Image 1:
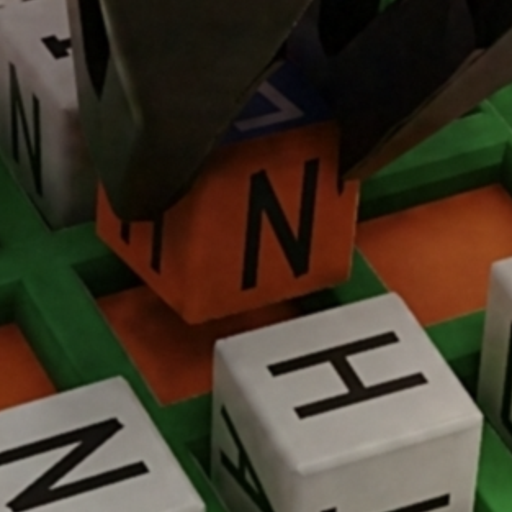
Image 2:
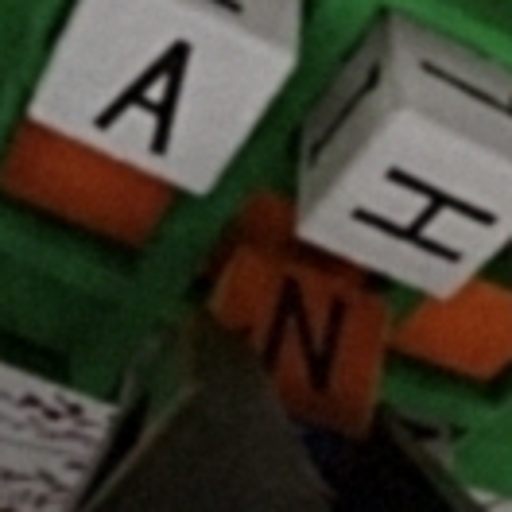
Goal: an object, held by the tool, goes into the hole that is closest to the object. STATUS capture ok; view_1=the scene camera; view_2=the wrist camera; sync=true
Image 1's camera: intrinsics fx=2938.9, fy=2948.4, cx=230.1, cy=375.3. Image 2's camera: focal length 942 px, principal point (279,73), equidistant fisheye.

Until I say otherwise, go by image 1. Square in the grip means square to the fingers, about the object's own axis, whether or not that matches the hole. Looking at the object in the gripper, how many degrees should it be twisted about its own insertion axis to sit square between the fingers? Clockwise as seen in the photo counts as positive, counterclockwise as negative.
13°
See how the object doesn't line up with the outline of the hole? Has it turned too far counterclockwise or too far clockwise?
counterclockwise
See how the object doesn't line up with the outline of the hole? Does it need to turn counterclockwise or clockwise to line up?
clockwise
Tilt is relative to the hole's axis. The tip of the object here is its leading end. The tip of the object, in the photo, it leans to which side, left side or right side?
left
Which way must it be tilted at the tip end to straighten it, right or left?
right
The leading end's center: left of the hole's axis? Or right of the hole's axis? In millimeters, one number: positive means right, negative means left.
0
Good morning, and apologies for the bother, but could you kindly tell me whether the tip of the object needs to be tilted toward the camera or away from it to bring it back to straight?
Away
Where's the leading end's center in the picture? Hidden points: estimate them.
(221,261)
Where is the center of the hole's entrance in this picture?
(216,302)
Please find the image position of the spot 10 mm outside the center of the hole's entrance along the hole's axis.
(218,229)
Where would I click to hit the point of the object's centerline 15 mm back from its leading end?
(231,135)
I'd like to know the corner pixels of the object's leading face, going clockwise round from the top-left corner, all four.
(90,237), (253,196), (354,286), (187,332)
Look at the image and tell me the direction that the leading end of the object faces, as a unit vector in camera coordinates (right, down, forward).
[-0.07, 0.83, 0.56]
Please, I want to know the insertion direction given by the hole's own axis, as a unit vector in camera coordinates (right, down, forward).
[-0.02, 0.73, 0.68]
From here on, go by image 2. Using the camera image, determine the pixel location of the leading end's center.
(290,309)
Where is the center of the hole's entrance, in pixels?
(293,278)
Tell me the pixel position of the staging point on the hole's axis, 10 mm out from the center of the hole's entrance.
(289,336)
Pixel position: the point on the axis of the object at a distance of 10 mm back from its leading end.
(273,373)
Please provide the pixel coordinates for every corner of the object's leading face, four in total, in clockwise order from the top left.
(244,234), (395,298), (330,373), (195,318)
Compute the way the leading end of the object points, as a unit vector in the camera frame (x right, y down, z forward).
[0.21, -0.60, 0.77]
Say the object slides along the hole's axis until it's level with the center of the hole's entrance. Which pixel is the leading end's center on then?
(293,276)
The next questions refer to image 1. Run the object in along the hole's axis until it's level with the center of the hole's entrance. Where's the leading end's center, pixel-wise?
(220,304)
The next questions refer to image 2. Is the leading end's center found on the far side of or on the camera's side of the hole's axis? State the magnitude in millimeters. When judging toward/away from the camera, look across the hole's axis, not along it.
0 mm
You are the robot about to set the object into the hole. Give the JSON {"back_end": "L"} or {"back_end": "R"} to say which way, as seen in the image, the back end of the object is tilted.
{"back_end": "L"}
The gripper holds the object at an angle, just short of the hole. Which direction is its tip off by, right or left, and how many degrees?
Right, 9 degrees
